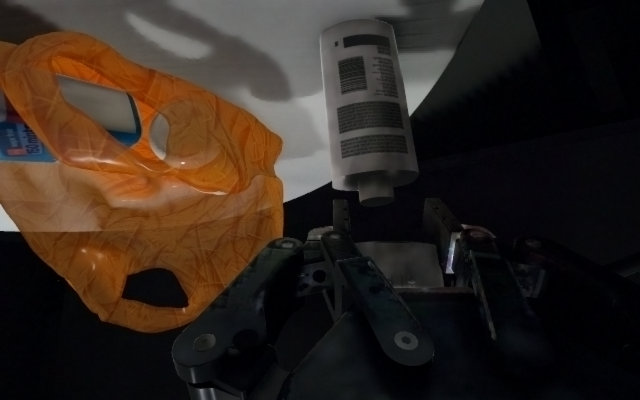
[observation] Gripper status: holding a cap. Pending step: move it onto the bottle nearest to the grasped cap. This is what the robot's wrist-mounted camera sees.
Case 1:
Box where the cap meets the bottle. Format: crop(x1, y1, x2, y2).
crop(330, 160, 490, 320)
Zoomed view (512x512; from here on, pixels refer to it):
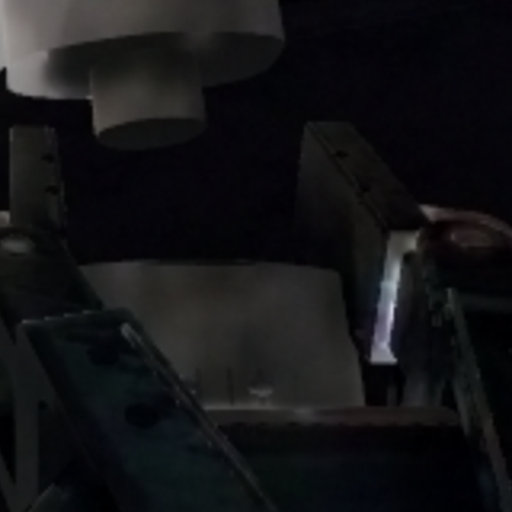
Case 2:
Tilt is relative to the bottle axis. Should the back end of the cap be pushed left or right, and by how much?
Right, 3°
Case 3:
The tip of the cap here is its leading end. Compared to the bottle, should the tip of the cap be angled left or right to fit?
Left.
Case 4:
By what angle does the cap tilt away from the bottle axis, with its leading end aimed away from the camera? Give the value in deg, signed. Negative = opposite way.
+9
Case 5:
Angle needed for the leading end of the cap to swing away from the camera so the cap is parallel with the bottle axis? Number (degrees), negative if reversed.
-9
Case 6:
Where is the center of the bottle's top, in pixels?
(151, 134)
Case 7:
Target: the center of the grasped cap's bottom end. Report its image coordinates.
(188, 287)
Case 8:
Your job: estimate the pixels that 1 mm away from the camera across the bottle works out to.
1.7
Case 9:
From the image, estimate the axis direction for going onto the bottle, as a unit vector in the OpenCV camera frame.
[-0.07, -0.95, 0.30]
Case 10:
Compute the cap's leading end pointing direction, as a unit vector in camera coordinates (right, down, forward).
[0.02, -0.91, 0.42]
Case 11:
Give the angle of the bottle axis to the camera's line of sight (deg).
74
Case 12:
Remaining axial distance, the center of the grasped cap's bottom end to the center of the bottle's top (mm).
25.3 mm
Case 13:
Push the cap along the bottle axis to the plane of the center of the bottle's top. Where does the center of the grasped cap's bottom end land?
(167, 132)
